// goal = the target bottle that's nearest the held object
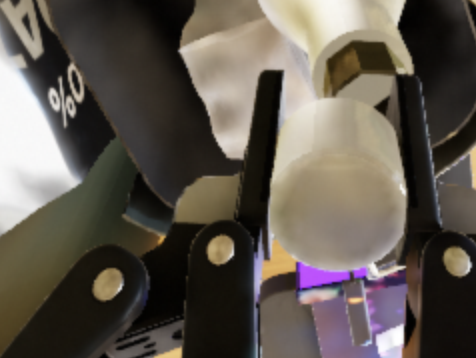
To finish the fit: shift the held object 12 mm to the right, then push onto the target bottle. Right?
No. Swing the held object's back end 5° to the right and 6° further from the camera, pivoting on its leading end. Then make that move, and slide it straight on.
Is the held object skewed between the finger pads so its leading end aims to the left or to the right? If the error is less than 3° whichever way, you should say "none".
none
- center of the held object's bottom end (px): (337, 155)
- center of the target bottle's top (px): (372, 109)
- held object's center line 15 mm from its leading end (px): (337, 197)
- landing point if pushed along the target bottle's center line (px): (331, 122)
